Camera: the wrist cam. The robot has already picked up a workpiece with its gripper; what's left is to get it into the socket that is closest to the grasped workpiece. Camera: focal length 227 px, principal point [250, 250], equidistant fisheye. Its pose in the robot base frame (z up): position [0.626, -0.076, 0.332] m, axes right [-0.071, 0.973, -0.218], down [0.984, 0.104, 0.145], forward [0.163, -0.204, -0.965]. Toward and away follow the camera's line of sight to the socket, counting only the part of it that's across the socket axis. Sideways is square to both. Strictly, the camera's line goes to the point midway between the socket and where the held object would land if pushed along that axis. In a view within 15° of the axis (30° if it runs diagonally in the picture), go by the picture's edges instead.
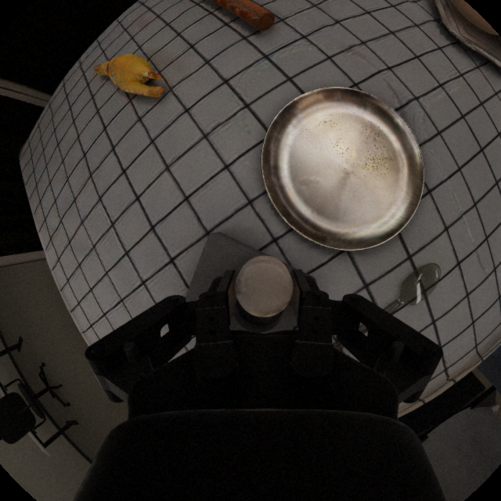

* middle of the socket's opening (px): [256, 308]
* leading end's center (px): [264, 282]
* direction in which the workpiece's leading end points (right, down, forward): [0.06, -0.12, 0.99]
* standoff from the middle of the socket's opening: 7.8 mm
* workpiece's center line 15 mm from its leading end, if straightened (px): [260, 288]
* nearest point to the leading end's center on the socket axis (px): [254, 312]
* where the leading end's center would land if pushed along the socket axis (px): [265, 279]
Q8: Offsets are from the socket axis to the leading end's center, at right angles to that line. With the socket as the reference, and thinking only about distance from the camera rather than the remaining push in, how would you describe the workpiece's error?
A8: Closer to the camera than the target
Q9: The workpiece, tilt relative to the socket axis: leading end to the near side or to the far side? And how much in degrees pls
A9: 5.2 degrees to the far side
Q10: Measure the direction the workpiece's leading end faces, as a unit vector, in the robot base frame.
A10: [0.04, -0.16, -0.99]
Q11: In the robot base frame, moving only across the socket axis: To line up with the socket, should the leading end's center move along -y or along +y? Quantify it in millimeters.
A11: 4.8 mm -y
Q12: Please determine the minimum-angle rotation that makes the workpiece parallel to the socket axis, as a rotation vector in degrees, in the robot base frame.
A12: [9, 2, 0]
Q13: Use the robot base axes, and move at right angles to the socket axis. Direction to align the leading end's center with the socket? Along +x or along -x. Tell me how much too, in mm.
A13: 24.4 mm +x
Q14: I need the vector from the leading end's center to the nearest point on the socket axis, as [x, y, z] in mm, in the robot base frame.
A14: [24.4, -4.8, 0.0]
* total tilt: 9.2 degrees
